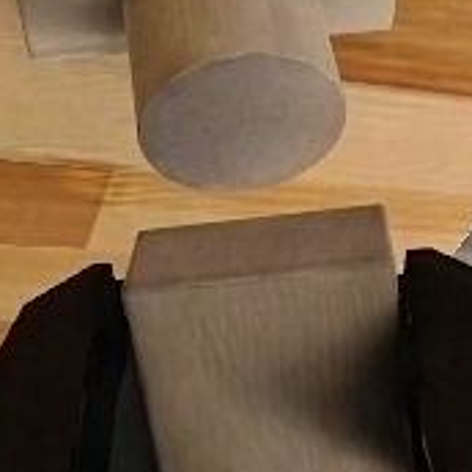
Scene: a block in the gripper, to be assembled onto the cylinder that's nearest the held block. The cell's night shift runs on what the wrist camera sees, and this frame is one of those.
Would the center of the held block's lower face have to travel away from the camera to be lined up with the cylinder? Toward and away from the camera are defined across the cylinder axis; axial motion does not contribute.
no
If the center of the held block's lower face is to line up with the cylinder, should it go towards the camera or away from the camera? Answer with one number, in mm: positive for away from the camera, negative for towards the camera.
-2
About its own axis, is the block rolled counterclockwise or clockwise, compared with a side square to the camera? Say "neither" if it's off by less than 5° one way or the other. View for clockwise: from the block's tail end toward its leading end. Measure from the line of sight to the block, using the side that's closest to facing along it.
counterclockwise
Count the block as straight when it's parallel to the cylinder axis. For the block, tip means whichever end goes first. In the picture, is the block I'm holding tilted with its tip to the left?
No
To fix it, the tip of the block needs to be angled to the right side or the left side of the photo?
It needs to be angled to the left side.
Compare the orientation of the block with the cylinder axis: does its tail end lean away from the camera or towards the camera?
towards
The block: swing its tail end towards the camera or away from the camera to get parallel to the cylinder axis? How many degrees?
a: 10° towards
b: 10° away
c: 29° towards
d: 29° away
d
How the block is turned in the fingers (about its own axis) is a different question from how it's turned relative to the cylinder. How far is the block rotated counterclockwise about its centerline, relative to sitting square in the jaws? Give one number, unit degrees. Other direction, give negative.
2
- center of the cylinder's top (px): (244, 129)
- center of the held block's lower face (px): (276, 324)
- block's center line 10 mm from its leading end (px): (275, 369)
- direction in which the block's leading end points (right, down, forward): [-0.02, -0.40, 0.91]
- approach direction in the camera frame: [-0.18, -0.78, 0.60]
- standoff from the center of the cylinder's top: 30 mm
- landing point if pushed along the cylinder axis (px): (242, 140)
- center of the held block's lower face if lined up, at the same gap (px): (279, 314)
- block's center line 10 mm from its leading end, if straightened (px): (290, 396)
